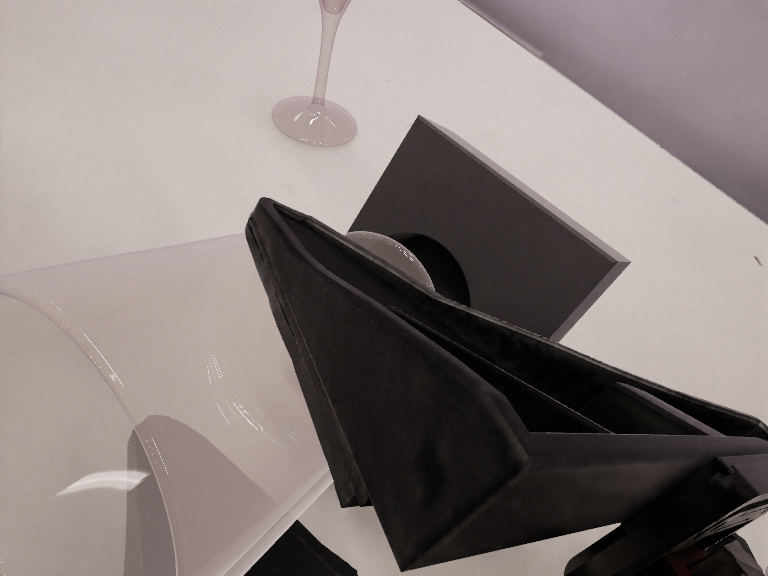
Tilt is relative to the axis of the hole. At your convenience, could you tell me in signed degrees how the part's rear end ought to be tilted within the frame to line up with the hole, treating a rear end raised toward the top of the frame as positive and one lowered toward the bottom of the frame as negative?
+11°
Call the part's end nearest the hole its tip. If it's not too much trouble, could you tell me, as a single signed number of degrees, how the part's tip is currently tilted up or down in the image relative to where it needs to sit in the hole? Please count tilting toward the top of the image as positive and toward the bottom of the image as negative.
+11°
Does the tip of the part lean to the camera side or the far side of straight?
It leans to the far side, by 5°.
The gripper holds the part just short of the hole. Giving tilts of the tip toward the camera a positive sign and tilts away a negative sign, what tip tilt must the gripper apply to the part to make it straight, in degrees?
+5°
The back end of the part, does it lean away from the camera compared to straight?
No
